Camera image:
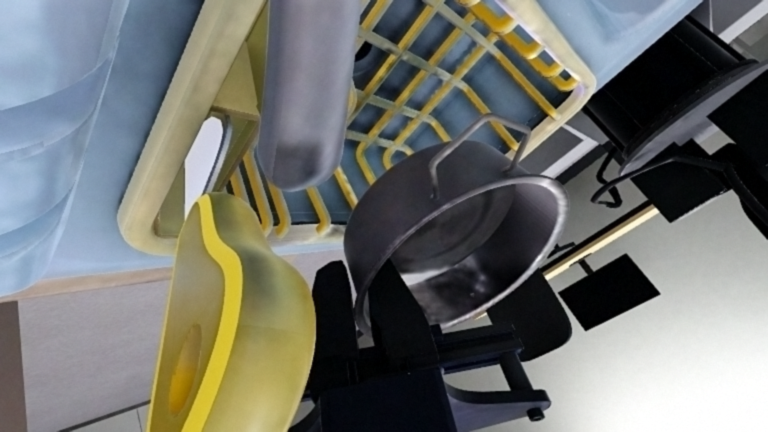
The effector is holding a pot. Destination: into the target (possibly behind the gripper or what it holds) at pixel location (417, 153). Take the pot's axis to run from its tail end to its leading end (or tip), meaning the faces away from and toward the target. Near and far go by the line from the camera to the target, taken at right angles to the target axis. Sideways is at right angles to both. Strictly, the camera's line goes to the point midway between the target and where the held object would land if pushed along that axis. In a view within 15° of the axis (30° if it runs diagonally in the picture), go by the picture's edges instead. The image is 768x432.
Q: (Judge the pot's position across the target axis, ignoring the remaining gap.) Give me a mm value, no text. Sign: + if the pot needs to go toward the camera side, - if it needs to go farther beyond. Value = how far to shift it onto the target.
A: 25.1
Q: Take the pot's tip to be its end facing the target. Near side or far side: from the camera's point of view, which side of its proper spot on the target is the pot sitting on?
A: Far side
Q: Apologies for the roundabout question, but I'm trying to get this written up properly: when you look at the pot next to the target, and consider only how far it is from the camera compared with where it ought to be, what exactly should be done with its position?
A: Move it closer to the camera
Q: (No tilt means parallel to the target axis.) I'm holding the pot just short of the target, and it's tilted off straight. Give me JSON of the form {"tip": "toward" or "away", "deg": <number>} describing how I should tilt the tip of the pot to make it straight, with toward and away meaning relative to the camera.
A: {"tip": "toward", "deg": 15}
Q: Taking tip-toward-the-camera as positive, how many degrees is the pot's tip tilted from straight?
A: -15 degrees
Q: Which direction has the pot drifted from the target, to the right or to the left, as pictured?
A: It has drifted to the left.
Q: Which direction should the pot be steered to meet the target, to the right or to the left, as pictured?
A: It should be steered to the right.
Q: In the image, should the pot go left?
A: No
